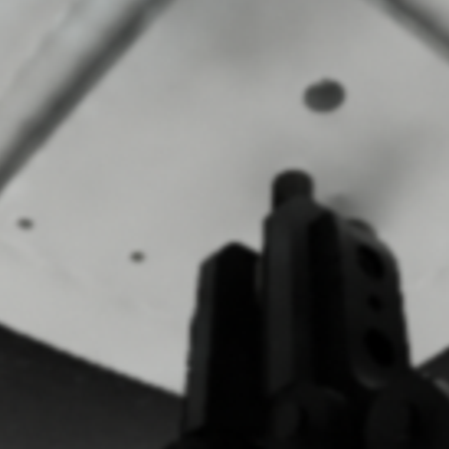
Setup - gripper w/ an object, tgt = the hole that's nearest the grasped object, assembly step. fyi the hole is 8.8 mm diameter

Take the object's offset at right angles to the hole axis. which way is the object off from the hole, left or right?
left

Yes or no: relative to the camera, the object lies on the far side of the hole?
Yes

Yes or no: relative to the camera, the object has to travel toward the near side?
Yes

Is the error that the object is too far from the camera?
Yes
